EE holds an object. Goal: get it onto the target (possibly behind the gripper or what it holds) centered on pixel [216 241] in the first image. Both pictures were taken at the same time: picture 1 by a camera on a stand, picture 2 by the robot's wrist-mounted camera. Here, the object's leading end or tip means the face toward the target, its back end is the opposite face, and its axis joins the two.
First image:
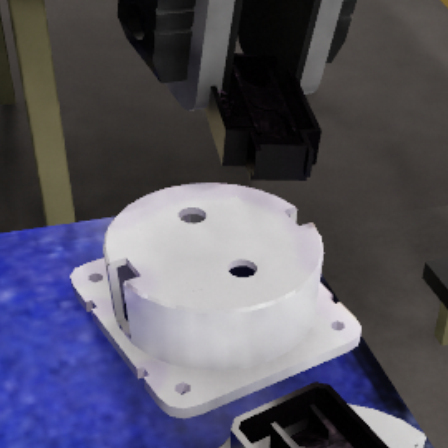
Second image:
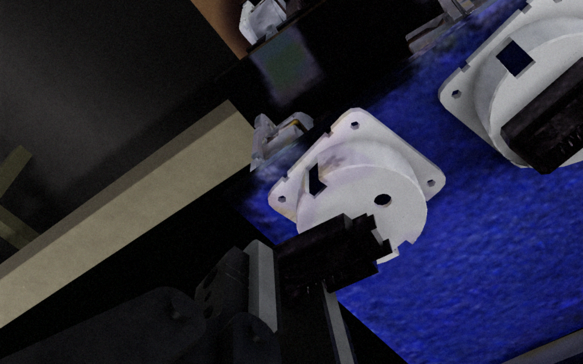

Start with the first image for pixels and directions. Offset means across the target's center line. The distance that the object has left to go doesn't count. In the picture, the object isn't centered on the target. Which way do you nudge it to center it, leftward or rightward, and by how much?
Leftward, 7 mm

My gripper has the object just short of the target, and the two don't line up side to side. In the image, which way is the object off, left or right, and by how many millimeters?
Right, 7 mm

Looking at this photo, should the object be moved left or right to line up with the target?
It should be moved left.

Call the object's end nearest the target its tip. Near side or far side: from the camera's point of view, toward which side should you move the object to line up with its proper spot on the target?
Near side

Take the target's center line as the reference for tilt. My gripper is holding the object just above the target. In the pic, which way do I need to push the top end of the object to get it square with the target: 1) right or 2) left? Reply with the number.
2

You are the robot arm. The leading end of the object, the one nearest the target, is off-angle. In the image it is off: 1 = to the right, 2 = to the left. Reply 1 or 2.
2

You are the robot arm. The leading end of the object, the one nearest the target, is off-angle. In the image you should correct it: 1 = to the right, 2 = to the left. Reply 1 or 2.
1
